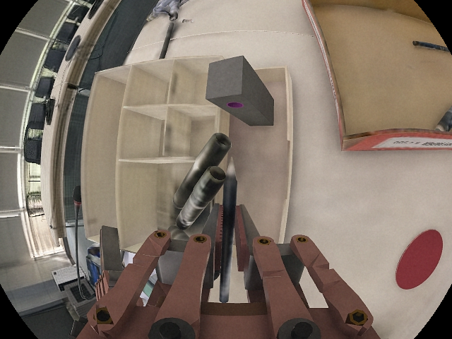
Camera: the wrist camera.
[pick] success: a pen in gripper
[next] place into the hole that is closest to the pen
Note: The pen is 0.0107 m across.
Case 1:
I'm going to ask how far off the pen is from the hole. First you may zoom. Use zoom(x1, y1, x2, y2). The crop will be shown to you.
zoom(220, 90, 350, 220)
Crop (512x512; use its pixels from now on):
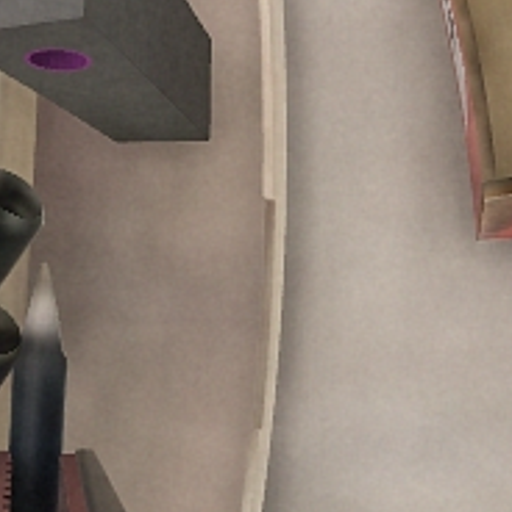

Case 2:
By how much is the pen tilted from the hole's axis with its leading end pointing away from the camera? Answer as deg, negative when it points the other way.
-1

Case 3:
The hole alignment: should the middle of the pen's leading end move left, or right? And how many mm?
0 mm

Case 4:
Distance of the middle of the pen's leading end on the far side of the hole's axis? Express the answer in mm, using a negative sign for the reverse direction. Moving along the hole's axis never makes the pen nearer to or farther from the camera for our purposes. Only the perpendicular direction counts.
+3
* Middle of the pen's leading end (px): (44, 262)
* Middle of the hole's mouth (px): (58, 60)
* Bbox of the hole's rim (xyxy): [28, 50, 87, 69]
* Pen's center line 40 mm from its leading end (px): (35, 462)
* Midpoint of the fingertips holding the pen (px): (34, 499)
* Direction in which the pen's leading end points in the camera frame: [0.05, -1.00, -0.06]
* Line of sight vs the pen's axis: 89 degrees
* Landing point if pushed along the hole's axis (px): (56, 65)
